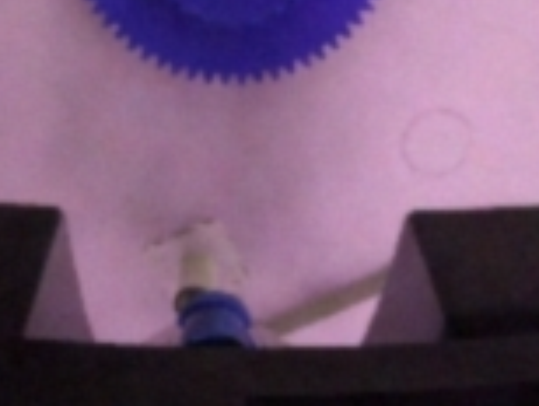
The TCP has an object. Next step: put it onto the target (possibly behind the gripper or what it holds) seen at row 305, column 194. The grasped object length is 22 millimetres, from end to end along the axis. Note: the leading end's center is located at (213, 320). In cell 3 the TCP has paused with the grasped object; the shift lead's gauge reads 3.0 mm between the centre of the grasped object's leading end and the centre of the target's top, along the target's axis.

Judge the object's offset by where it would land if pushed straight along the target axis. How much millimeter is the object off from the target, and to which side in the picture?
4.0 mm to the right

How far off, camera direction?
1.6 mm too far from the camera.

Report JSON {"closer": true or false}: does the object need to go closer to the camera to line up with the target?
{"closer": true}

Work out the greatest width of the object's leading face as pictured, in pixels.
76 px

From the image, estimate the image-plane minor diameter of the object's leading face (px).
61 px

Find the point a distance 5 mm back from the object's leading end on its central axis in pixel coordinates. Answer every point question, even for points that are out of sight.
(213, 334)

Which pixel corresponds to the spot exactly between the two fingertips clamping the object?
(210, 343)

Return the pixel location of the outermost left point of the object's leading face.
(175, 319)

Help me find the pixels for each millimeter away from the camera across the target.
4.1

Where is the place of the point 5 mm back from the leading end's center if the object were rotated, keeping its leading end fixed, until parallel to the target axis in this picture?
(213, 334)

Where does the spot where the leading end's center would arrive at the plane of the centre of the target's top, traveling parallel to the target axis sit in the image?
(214, 312)
